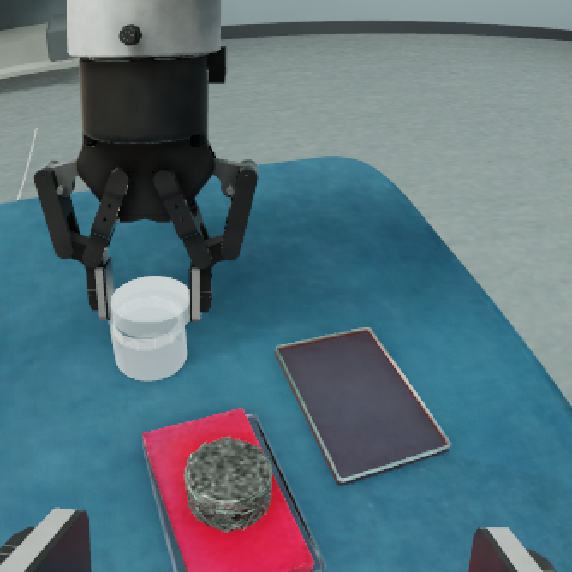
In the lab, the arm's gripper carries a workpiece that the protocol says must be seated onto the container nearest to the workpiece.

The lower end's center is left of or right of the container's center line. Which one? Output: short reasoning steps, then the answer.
Lower end at [152, 312], container at [146, 318]
Gap along the axis ≈ 4.8 mm
Pushed straight on, it lands at [152, 318]
Its miss has a component of 6.2 px right
Scale that way ≈ 1.47 px/mm
Offset = 6.2 / 1.47 = 4.2 mm
Answer: right
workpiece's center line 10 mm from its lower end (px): [151, 300]
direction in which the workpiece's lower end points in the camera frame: [-0.03, 0.75, 0.66]
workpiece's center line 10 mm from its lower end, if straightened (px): [150, 301]
